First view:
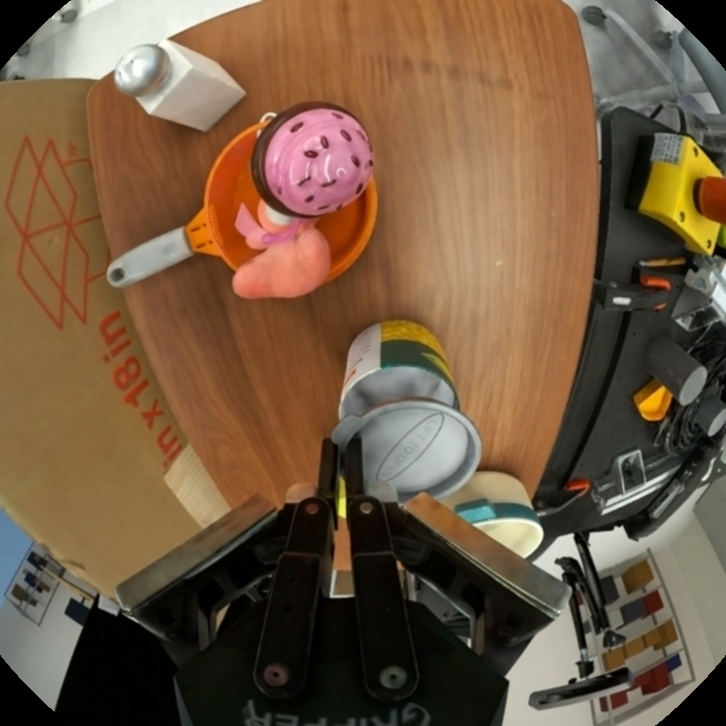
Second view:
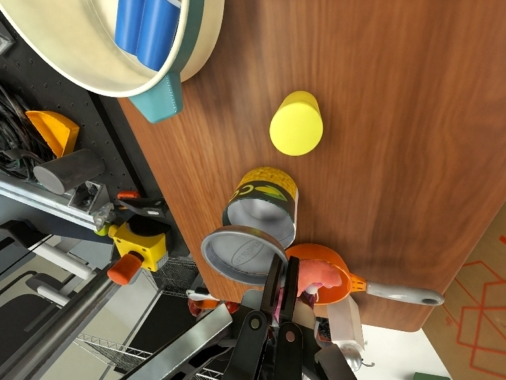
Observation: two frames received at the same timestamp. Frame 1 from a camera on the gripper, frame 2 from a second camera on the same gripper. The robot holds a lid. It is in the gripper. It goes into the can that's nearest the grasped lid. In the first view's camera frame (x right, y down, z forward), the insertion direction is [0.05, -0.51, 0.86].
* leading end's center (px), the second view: (246, 251)
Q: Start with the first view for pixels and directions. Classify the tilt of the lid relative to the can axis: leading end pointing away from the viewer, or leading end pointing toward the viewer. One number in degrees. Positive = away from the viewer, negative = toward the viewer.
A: 6
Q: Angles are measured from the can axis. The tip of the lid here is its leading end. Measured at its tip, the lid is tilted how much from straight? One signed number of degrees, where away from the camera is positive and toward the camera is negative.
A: +6°
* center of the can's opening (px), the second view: (257, 228)
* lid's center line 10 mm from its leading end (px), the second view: (243, 263)
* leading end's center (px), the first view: (408, 449)
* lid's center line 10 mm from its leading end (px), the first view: (409, 463)
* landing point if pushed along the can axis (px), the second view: (254, 228)
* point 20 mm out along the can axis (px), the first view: (402, 442)
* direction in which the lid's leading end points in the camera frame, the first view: [0.04, -0.42, 0.91]
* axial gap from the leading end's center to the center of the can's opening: 24.8 mm
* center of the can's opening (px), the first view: (400, 416)
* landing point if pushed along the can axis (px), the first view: (405, 415)
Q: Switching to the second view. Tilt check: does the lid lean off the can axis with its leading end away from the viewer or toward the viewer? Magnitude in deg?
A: toward, 6°
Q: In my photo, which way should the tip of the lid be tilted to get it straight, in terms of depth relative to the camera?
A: Away from the camera
